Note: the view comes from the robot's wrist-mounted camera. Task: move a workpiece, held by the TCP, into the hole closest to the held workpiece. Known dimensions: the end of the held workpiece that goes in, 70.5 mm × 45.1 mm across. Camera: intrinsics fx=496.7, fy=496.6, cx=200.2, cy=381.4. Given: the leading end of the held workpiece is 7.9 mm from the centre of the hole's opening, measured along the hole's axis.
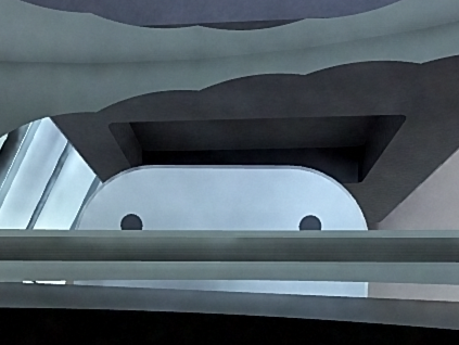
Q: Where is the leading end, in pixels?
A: (220, 186)

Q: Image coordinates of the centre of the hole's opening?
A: (251, 157)

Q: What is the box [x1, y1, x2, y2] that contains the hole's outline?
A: [105, 114, 409, 186]

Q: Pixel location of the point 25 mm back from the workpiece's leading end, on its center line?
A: (219, 274)

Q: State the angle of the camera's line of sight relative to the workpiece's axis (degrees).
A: 76°

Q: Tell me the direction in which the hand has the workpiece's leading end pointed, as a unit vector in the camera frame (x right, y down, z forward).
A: [0.01, -0.99, -0.13]

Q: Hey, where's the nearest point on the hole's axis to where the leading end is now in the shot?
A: (251, 185)

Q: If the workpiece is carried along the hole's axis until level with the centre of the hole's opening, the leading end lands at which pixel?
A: (221, 158)

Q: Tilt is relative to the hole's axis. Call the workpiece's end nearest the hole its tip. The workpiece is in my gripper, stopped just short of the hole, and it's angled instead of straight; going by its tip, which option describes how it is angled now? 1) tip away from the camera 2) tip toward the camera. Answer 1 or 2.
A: 2

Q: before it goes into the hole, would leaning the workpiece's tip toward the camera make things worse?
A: yes

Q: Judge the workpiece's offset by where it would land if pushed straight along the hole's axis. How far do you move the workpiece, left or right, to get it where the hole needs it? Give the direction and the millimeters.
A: 9 mm right

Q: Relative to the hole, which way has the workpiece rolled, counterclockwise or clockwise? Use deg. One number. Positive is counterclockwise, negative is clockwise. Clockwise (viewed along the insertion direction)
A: -3

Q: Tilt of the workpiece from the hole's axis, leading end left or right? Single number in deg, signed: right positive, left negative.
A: 0

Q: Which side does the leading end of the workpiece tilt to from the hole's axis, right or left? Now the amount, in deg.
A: 0°

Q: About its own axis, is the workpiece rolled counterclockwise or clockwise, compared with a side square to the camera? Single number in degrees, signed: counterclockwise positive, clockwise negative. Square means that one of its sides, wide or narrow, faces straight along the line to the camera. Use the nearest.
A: 0
